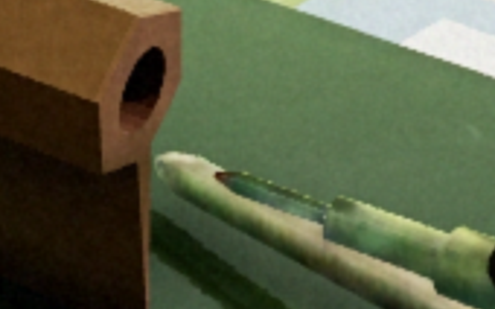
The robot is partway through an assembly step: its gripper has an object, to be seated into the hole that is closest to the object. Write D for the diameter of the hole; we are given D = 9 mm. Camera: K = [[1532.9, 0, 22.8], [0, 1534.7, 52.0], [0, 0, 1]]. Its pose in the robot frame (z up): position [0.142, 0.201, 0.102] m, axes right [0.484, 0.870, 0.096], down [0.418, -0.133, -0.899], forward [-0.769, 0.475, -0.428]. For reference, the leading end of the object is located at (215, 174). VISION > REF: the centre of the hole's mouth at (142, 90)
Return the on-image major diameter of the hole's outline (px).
92 px
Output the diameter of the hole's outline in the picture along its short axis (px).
35 px
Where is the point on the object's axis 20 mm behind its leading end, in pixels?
(415, 247)
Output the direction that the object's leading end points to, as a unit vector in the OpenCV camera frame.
[-0.83, -0.29, 0.48]
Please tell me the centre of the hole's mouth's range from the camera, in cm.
15.0 cm
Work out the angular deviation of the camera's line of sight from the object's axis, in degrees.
70°
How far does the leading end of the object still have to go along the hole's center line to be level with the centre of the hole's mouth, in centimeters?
1.0 cm
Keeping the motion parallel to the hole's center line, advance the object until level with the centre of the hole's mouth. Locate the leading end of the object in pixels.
(129, 141)
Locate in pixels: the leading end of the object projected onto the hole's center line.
(230, 122)
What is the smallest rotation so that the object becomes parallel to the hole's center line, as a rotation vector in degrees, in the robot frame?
[-1, 1, 1]
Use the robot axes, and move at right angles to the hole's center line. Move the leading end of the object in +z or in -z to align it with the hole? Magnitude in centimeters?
+z, 0.5 cm
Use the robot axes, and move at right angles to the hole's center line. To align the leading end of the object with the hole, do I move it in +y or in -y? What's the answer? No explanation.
+y
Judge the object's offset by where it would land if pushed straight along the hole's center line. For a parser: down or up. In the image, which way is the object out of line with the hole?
down
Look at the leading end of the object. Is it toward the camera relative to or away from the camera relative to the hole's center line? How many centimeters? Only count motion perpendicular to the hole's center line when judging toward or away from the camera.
away, 0.1 cm
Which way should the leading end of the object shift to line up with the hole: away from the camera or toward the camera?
toward
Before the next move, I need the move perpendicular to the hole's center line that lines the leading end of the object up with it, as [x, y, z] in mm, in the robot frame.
[-0.7, 1.3, 5.0]
